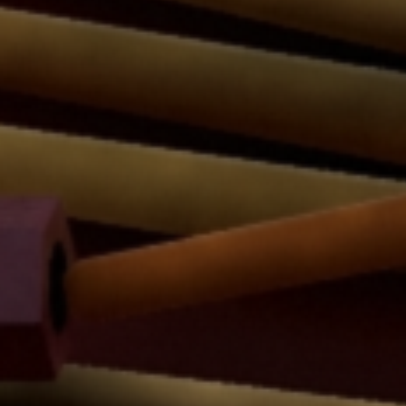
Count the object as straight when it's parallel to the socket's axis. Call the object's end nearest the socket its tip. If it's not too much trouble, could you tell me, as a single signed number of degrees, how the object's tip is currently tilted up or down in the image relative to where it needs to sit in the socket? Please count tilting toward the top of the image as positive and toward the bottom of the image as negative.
-11°
